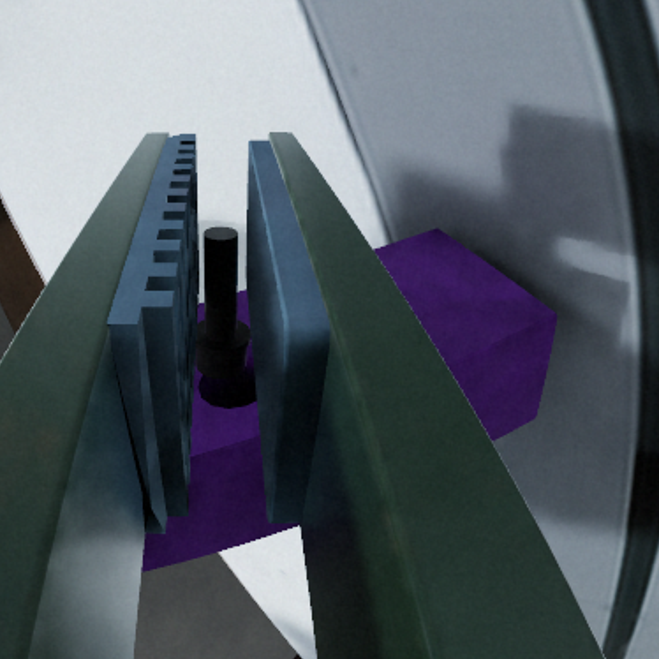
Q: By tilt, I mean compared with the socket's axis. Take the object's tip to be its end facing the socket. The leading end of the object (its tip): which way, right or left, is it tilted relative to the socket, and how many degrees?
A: Left, 12°
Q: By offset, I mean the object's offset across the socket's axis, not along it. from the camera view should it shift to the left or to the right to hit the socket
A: to the right
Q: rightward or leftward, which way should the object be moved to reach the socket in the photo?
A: rightward
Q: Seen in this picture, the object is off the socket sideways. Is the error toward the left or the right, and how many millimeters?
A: Toward the left, 1.7 mm
